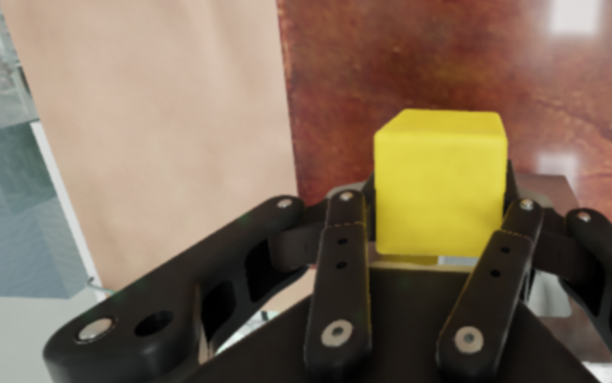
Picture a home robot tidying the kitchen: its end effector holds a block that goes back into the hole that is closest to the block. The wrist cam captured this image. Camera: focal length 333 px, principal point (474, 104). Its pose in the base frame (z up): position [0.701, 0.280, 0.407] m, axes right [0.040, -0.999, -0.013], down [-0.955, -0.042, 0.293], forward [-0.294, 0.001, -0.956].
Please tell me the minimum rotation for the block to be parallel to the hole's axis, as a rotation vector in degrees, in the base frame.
[0, -8, 0]
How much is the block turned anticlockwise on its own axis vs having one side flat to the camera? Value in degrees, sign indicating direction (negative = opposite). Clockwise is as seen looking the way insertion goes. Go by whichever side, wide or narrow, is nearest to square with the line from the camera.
-5.0
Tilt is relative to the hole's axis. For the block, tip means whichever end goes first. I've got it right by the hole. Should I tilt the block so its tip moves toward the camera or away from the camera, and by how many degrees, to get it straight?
Tip away from the camera, 7.7°
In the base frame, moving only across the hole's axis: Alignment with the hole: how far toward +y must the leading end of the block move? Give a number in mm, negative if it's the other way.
-24.7
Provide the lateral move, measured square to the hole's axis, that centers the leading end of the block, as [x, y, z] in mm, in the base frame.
[0.0, -24.7, 14.4]
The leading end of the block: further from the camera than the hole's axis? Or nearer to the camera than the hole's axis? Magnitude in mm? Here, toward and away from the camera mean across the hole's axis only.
further, 14.3 mm
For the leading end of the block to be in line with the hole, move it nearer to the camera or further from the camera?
nearer
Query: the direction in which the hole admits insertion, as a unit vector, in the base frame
[-1.00, 0.00, 0.00]
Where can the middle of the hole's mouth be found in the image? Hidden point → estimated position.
(498, 261)
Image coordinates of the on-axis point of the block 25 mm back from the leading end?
(445, 174)
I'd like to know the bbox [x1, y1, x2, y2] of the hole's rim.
[429, 221, 573, 317]
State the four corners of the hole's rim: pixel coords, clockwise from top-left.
(444, 221), (546, 225), (573, 317), (429, 311)
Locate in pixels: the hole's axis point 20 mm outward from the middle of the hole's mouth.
(500, 221)
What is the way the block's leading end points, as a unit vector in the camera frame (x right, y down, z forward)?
[-0.04, 0.99, 0.16]
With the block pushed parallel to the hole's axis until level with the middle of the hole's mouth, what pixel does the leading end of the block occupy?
(444, 236)
